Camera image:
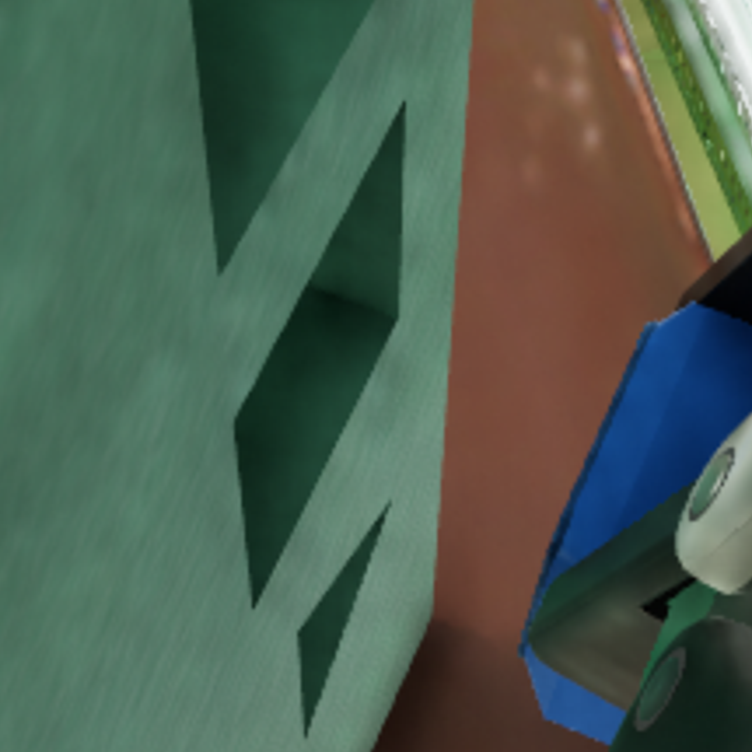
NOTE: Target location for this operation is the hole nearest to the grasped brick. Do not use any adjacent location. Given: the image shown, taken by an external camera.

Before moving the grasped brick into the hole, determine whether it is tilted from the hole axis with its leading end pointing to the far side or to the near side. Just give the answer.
Near side
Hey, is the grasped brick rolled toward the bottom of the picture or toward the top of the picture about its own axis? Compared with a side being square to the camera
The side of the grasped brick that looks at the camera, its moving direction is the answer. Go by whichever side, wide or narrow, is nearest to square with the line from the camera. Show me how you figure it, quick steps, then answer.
Across its leading end, its midline runs from [527, 611] to [631, 375]
Square to the camera, that would run from [525, 626] to [637, 353]
So it's rolled about 29° toward the top of the picture
Answer: Up
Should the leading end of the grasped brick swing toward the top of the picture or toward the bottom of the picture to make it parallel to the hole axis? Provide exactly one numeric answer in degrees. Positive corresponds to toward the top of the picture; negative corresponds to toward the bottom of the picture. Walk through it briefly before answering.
Leading end at [581, 489]
10 mm back along its center line: [680, 530]
If it were straight, that would be at [681, 526]
The difference has a component of 3.9 px toward the bottom of the picture
At about 10.75 px/mm, that's 3.9 / 10.75 = 0.4 mm
Its back end leans asin(0.4 / 10) = 2° that way, so its leading end points toward the top of the picture
Answer: -2
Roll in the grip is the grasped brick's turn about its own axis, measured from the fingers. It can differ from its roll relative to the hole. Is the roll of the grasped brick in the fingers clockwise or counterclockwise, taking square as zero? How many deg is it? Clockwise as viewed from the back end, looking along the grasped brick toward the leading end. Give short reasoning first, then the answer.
Across its leading end, its midline runs from [527, 611] to [631, 375]
Square in the fingers, that would run from [527, 613] to [631, 373]
So it's rolled about 1° clockwise
Answer: Clockwise, 1 degree
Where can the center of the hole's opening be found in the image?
[326, 363]
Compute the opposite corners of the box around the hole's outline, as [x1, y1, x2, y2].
[233, 96, 405, 612]
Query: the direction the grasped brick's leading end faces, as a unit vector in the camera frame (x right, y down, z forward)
[-0.92, -0.38, 0.06]
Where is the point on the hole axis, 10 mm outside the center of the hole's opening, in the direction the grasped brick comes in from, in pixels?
[425, 399]
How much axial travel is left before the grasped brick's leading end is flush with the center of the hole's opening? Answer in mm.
26.3 mm
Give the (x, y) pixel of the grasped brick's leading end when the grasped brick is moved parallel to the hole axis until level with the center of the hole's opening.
[321, 394]
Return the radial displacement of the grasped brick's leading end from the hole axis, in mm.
3.8 mm
